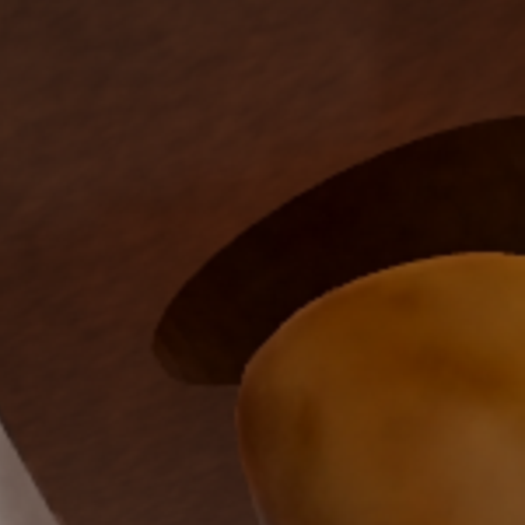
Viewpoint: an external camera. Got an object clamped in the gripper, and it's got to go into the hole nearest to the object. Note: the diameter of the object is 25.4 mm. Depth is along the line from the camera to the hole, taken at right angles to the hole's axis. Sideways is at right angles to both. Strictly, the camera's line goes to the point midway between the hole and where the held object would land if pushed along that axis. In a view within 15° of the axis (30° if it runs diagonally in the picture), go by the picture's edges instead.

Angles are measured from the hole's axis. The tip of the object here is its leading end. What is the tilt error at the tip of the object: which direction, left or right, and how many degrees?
Right, 11°

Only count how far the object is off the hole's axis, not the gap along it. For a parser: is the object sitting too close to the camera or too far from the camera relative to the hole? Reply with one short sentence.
It is too close to the camera.
